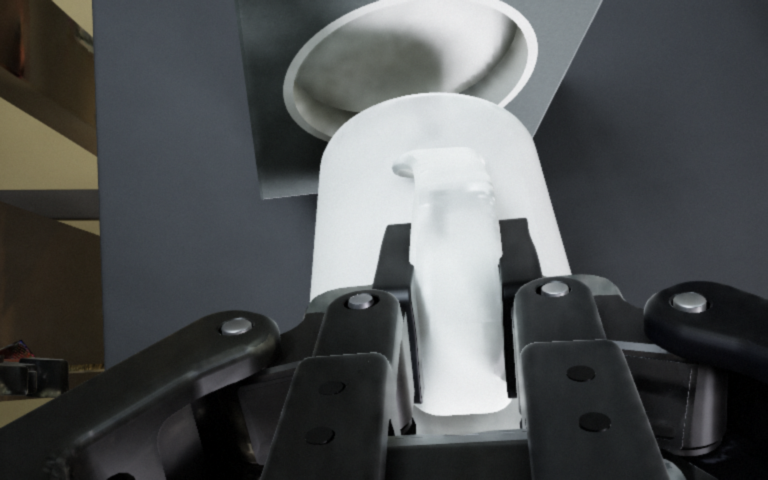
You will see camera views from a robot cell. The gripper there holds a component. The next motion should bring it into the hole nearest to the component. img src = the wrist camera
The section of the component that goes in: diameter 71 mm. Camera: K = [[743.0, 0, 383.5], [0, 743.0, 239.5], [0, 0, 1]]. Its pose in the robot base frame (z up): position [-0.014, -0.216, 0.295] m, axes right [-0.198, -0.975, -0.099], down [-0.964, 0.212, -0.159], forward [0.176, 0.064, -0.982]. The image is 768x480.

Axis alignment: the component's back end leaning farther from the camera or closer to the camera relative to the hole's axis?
Closer

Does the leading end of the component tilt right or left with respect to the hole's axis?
Right

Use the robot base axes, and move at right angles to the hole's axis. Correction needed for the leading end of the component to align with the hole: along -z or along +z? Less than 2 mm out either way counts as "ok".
+z

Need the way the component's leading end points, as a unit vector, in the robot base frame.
[0.91, -0.10, -0.39]

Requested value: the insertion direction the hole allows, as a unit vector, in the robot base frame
[0.98, 0.00, -0.22]

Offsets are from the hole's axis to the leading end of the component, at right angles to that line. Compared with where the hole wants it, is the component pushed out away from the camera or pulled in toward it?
Pushed out
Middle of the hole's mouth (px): [411, 81]
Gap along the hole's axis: 18 mm
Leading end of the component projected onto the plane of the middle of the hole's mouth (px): [417, 118]
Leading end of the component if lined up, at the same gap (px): [422, 130]
